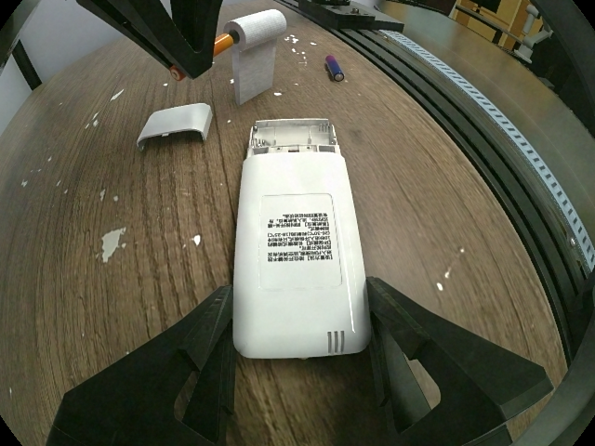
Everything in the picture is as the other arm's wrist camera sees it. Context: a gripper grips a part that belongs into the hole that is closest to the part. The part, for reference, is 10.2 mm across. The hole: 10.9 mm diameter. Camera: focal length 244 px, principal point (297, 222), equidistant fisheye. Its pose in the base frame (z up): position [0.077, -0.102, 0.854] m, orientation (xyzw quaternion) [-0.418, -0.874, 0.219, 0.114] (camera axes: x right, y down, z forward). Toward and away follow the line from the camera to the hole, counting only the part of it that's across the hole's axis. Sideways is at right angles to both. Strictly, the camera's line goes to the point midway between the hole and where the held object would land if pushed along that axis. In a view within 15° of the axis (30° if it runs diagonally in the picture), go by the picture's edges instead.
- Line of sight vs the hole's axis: 54.3°
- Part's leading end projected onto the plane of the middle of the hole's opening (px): (234, 37)
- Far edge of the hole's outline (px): (229, 38)

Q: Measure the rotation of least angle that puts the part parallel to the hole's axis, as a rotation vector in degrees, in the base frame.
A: [0, -5, -7]

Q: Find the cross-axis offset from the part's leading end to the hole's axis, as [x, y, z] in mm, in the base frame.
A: [0.0, 0.1, 0.6]

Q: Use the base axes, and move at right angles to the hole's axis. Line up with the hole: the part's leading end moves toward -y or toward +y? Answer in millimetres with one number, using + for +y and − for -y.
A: 0

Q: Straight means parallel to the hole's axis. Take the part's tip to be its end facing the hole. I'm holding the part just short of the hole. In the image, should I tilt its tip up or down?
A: Down

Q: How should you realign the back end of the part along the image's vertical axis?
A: Tilt it up
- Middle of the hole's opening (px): (234, 36)
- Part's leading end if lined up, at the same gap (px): (227, 39)

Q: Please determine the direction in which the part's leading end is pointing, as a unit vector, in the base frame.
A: [-0.99, -0.12, 0.09]
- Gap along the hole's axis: 5 mm
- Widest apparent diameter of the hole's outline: 15 px
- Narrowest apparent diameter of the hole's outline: 10 px
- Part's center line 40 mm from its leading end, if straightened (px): (173, 65)

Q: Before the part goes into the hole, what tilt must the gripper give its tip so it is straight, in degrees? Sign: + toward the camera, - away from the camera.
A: +4.8°

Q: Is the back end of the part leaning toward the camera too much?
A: Yes
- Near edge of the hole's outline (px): (238, 34)

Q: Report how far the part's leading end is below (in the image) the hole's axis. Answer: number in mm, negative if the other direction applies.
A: 1
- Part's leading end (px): (227, 39)
